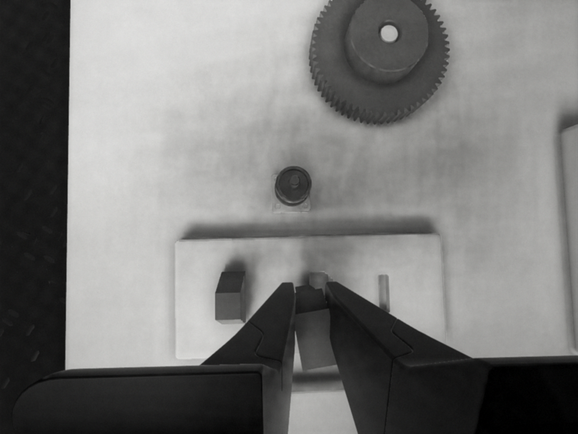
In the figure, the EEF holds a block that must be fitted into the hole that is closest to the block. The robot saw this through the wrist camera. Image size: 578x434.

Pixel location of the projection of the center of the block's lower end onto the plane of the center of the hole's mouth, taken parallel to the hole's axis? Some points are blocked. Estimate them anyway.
[307, 302]
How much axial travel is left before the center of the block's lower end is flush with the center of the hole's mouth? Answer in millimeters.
Unclear when looking along the axis: roughly 0 to 10 mm. A side view would help.
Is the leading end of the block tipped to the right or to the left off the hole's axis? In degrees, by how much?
0°
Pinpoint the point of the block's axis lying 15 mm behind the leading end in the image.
[311, 322]
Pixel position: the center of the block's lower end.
[307, 303]
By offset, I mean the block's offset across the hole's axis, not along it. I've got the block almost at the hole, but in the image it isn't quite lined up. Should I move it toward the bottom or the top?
top
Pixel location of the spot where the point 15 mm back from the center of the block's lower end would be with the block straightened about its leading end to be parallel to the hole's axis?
[311, 313]
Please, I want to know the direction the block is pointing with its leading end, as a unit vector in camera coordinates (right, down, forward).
[-0.04, -0.19, 0.98]
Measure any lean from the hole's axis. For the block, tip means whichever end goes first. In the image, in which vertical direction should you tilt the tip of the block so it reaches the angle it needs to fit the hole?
Down
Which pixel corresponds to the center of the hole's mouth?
[320, 293]
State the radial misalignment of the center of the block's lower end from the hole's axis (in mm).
7.0 mm
